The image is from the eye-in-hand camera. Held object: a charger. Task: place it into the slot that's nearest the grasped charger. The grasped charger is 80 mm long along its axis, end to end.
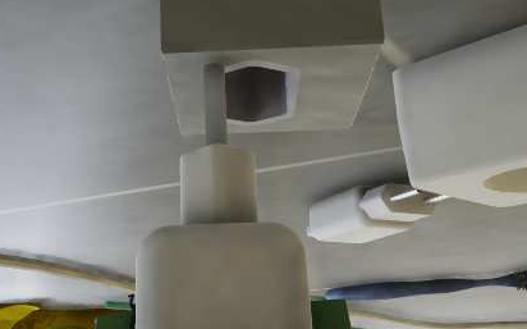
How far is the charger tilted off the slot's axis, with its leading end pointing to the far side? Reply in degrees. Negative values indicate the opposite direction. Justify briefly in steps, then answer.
Leading end at [214, 89]
30 mm back along its center line: [220, 241]
If it were straight, that would be at [220, 244]
The difference has a component of 2.8 px to the near side
At about 0.99 px/mm, that's 2.8 / 0.99 = 2.8 mm
Its tail end leans asin(2.8 / 30) = 5° that way, so its leading end points to the far side
Answer: 5
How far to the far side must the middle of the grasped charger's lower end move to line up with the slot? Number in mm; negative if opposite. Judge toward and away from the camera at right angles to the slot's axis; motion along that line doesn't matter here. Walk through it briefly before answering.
Leading end at [214, 89], slot at [251, 96]
Gap along the axis ≈ 1.8 mm
Pushed straight in, it lands at [214, 80]
Its miss has a component of 17.6 px to the near side
Scale that way ≈ 1.71 px/mm
Offset = 17.6 / 1.71 = 10.3 mm
Answer: 10.3
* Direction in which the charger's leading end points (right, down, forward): [-0.02, -0.89, 0.45]
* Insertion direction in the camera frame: [-0.02, -0.93, 0.36]
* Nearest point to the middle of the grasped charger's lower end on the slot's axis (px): [252, 104]
